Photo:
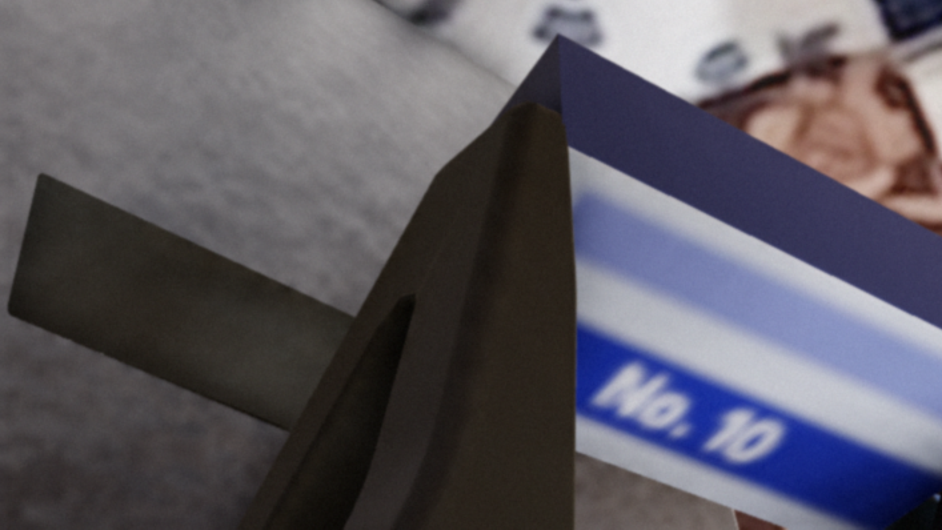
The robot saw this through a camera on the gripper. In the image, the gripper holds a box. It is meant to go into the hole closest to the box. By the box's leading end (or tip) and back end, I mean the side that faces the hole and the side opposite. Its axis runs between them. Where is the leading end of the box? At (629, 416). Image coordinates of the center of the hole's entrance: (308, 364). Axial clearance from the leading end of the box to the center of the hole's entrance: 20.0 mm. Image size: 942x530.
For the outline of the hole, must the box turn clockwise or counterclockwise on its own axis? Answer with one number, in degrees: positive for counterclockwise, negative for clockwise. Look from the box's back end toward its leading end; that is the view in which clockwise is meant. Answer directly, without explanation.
+1.9
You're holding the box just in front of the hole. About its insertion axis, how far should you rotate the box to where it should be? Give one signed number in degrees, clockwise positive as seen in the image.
-1.9°
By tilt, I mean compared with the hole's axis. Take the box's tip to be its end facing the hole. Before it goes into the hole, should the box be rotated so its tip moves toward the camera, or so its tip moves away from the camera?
It should be rotated so its tip moves toward the camera.
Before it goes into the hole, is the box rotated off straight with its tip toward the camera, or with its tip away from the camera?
It's rotated with its tip away from the camera.
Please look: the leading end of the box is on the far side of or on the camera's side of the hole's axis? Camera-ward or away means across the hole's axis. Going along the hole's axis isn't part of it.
Far side
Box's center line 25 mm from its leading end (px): (813, 243)
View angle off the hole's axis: 53.6°
